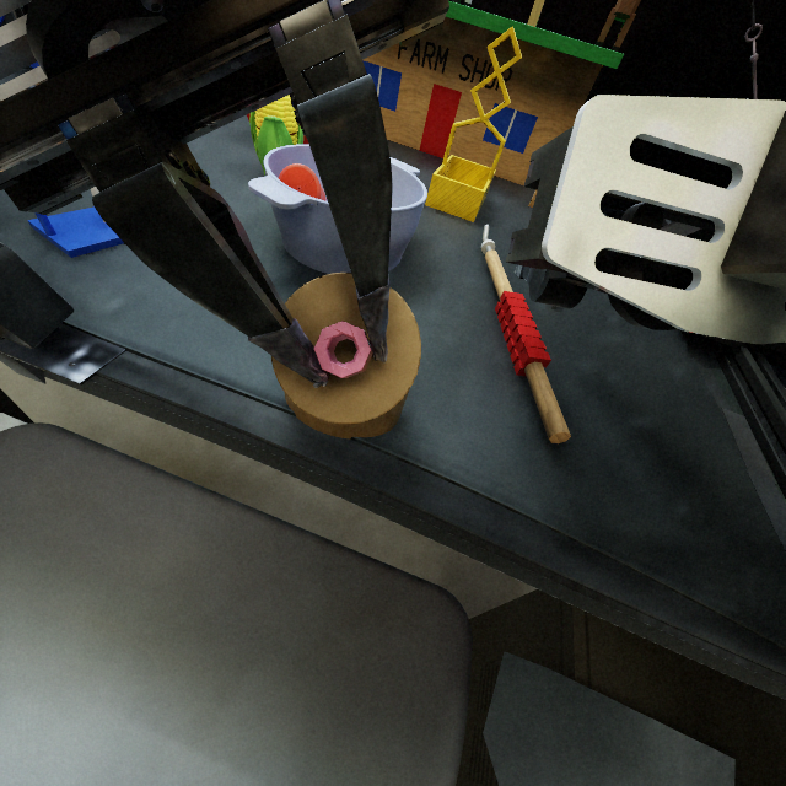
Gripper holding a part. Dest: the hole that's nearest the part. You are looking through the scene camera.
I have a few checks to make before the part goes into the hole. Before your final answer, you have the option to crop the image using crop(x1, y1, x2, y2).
crop(260, 270, 390, 400)
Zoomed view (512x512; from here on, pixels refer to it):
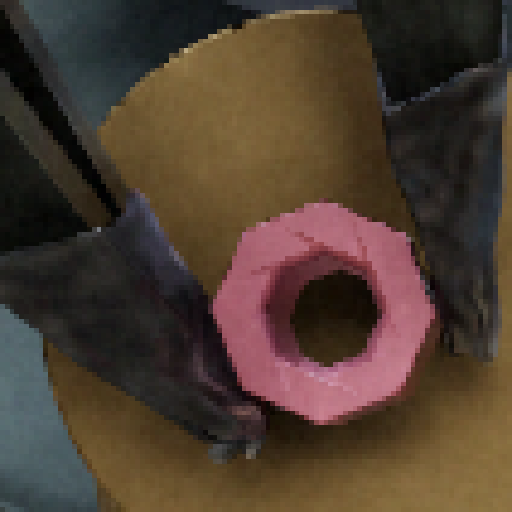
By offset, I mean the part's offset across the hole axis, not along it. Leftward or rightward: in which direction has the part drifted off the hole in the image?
Rightward
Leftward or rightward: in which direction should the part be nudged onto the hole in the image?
Leftward
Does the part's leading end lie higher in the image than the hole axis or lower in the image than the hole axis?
lower
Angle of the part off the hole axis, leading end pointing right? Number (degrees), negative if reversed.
0
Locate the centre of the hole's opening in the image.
(334, 309)
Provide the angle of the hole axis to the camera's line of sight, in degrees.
9°
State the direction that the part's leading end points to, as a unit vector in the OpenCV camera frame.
[0.01, -0.05, 1.00]
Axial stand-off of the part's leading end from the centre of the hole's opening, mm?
Can't tell exactly when looking along the axis: about 0 to 15 mm. A look from the side would help.
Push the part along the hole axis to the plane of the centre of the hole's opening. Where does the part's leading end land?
(344, 323)
